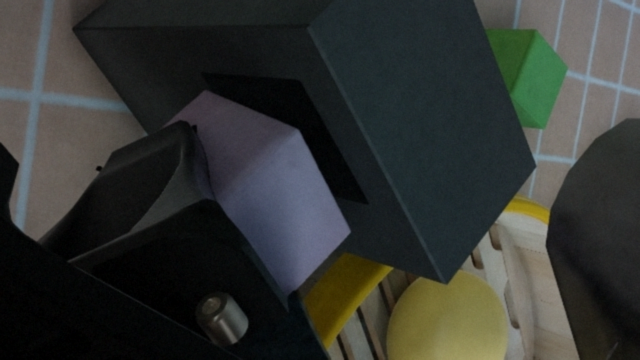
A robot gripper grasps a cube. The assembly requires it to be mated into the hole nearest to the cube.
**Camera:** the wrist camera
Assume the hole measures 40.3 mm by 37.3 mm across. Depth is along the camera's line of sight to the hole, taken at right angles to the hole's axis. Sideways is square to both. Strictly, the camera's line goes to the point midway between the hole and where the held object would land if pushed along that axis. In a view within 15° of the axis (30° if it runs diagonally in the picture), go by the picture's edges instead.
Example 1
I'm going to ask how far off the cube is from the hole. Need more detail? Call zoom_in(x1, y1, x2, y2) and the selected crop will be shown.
zoom_in(110, 30, 370, 290)
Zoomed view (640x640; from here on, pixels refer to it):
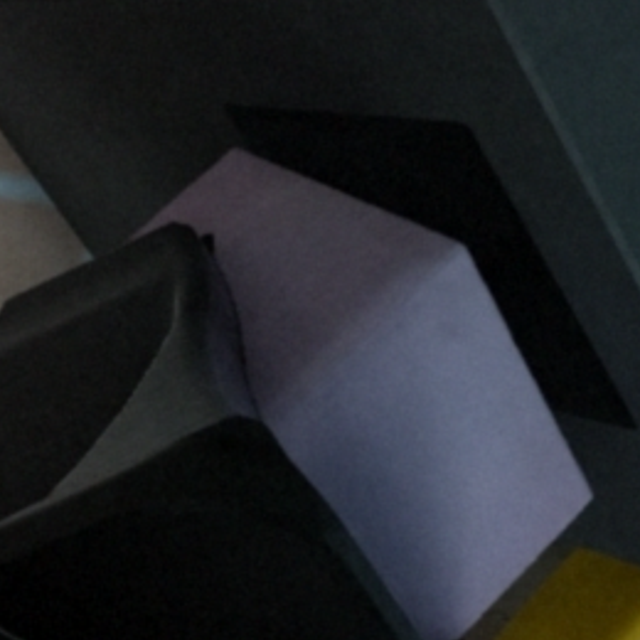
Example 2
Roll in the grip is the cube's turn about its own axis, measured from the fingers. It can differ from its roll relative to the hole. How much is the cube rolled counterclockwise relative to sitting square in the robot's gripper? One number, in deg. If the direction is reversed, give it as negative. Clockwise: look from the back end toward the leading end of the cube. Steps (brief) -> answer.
Across its leading end, its midline runs from (342, 184) to (479, 431)
Square in the fingers, that would run from (333, 181) to (488, 435)
So it's rolled about 5° clockwise
So: -5
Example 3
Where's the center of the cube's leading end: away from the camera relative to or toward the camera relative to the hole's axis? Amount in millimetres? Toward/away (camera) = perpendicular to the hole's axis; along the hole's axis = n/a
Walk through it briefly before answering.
Leading end at (415, 315), hole at (423, 263)
Gap along the axis ≈ 2.3 mm
Pushed straight in, it lands at (429, 301)
Its miss has a component of 22.5 px away from the camera
Scale that way ≈ 4.09 px/mm
Offset = 22.5 / 4.09 = 5.5 mm
So: away, 5.5 mm
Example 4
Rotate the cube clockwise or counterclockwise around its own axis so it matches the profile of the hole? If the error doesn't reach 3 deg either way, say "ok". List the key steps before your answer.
Across its leading end, its midline runs from (342, 184) to (479, 431)
Matched to the hole, that would run from (327, 180) to (494, 438)
So it's rolled about 8° clockwise
So: counterclockwise
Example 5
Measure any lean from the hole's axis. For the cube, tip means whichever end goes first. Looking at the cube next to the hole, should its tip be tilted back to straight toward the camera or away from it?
Its tip should be tilted back away from the camera.
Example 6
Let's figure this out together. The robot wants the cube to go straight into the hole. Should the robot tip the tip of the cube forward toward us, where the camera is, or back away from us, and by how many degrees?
Back away from us, 4 degrees.
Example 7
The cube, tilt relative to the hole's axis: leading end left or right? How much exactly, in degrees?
right, 1 deg
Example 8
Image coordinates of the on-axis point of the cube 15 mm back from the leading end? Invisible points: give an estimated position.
(311, 415)
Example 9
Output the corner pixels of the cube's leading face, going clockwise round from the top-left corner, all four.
(231, 141), (472, 235), (602, 493), (371, 377)
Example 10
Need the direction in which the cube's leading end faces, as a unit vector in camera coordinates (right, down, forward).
[0.66, -0.67, 0.35]
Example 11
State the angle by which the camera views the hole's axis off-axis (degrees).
65 deg
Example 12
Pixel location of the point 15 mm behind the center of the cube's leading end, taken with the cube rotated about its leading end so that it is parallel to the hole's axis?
(316, 416)
